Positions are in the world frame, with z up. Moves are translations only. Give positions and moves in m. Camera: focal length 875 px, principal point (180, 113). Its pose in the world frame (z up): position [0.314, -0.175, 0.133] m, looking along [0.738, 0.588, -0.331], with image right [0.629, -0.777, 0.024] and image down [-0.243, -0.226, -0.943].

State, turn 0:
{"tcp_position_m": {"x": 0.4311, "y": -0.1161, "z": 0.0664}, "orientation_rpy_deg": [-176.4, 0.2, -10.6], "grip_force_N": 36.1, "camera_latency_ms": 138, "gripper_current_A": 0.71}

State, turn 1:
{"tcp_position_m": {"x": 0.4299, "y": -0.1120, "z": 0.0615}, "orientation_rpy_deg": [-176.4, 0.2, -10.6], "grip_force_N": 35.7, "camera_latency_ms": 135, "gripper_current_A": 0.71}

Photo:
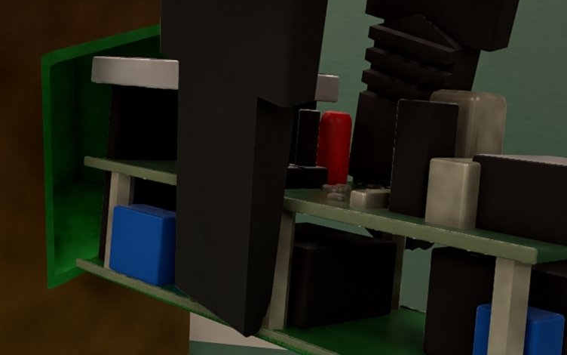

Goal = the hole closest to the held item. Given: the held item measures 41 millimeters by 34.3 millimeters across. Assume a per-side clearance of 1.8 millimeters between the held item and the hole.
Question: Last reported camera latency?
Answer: 135 ms
